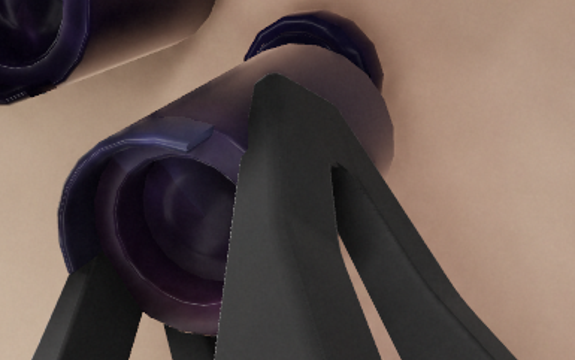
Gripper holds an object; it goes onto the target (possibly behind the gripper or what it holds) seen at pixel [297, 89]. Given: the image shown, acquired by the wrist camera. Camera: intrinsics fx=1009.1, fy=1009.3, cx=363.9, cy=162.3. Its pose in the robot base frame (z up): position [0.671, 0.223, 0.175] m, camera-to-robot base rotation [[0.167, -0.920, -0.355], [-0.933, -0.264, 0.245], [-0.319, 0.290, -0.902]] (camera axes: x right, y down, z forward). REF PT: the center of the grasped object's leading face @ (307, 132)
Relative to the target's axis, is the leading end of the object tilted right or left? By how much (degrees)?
0°
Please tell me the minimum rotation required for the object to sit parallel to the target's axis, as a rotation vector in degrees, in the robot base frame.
[-1, 2, 0]
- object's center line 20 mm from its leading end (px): (258, 172)
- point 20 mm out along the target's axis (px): (249, 118)
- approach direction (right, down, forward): [0.32, -0.29, 0.90]
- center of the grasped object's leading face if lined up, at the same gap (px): (274, 103)
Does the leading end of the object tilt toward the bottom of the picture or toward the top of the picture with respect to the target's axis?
up
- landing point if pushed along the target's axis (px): (329, 117)
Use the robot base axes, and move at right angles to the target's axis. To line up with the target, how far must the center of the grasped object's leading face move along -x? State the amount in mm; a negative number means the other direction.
-3.5
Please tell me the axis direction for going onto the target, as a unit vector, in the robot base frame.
[0.00, 0.00, -1.00]
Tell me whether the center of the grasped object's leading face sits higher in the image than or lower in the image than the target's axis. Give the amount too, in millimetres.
lower, 4.6 mm
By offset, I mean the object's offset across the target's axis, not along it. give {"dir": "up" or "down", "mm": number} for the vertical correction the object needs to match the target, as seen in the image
{"dir": "up", "mm": 4.6}
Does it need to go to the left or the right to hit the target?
left
